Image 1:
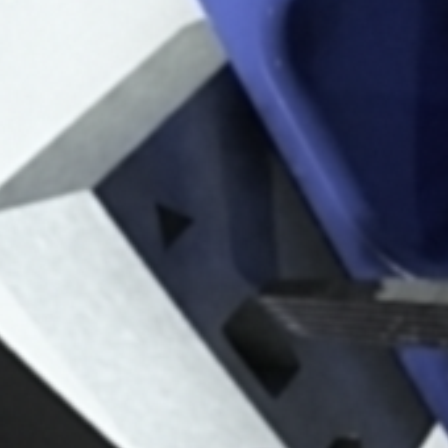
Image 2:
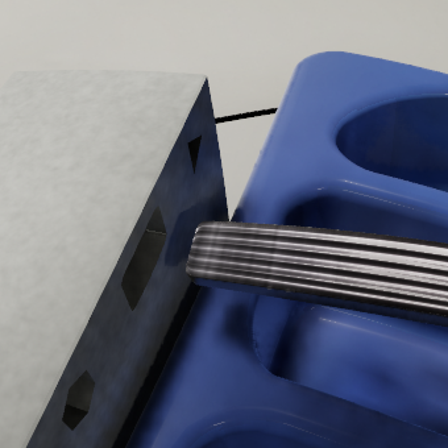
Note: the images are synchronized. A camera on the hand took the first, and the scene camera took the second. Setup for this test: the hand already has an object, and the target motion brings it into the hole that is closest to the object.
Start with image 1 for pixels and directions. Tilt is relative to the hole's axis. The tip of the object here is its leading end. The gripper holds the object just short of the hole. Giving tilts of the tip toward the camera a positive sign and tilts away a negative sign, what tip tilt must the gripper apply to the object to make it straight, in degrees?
+8°
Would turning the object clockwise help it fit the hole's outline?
Yes.
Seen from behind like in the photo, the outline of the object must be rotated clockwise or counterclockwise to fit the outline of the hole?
clockwise
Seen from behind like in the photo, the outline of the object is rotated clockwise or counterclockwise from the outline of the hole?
counterclockwise
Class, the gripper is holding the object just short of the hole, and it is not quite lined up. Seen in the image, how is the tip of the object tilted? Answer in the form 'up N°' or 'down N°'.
up 6°
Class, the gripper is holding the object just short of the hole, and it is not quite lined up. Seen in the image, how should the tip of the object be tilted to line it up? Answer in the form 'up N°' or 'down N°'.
down 6°
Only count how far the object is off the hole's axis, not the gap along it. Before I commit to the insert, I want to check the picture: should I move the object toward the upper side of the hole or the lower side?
Move it toward the lower side in the picture.
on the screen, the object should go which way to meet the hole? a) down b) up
a
